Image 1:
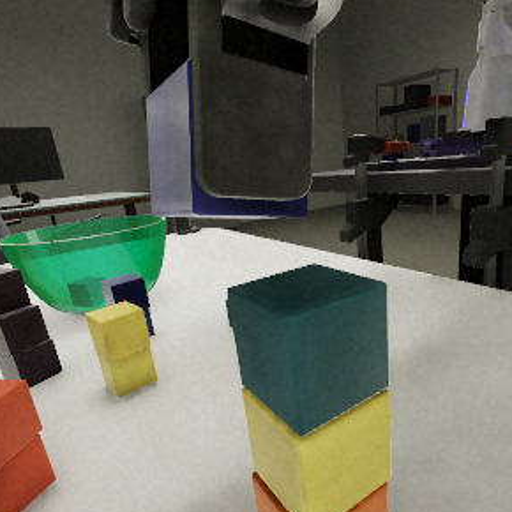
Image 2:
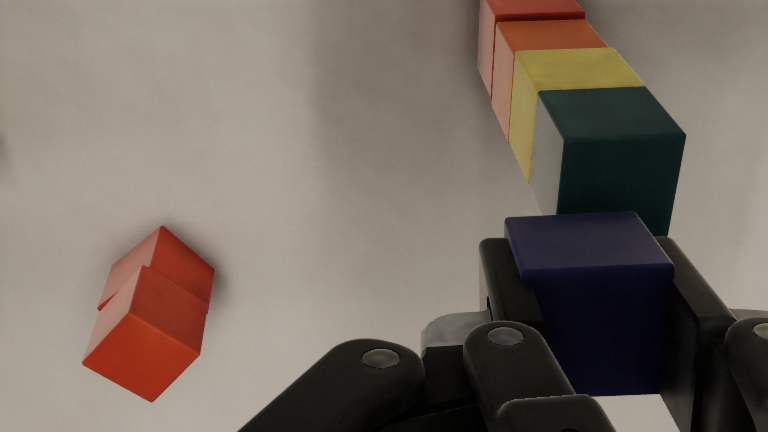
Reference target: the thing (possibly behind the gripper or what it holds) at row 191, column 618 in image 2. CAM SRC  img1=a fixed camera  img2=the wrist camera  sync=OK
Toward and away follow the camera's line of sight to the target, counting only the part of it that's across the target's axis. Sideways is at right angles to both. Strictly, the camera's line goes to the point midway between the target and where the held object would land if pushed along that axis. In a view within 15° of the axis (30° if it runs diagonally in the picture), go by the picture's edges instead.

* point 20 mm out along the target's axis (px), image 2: [650, 243]

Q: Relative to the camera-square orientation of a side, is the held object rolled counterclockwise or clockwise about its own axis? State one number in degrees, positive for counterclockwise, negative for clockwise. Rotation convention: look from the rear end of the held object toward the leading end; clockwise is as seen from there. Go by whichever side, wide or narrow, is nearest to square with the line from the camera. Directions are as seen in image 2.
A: -23
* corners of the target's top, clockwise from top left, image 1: [224, 287], [314, 261], [390, 281], [287, 318]
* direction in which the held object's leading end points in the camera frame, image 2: [0.01, -0.36, 0.93]
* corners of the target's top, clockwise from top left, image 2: [564, 138], [689, 133], [668, 240], [552, 246]
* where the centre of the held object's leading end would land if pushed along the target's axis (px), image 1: [237, 282]
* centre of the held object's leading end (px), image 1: [227, 217]
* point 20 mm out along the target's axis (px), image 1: [295, 189]

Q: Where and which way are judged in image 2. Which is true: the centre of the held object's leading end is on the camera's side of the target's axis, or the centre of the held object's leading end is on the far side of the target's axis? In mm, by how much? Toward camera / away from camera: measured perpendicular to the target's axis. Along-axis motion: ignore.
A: 1.4 mm to the far side

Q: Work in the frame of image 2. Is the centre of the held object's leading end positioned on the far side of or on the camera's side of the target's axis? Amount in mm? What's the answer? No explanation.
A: 1.4 mm to the far side

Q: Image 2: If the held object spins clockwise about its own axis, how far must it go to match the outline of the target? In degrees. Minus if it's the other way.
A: 2

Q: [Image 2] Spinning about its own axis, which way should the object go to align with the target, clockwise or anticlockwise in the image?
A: It should go clockwise.
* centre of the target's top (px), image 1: [303, 284]
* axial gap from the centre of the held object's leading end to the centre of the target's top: 15.1 mm
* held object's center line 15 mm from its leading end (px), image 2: [583, 307]
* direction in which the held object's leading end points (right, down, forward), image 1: [-0.01, 0.99, 0.15]

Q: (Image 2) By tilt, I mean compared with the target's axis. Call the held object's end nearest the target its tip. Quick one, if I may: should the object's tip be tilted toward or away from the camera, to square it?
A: Toward

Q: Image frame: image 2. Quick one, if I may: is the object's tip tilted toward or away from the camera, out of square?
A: Away
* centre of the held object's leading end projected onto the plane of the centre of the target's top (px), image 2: [550, 231]

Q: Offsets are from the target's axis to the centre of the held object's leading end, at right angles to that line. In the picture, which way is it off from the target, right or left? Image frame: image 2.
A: left

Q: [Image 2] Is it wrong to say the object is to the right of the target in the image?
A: Yes
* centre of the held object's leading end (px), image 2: [568, 272]

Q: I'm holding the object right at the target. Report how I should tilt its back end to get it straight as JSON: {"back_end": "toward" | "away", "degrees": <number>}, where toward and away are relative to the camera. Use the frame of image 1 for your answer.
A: {"back_end": "toward", "degrees": 9}

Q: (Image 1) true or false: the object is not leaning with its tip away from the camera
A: true
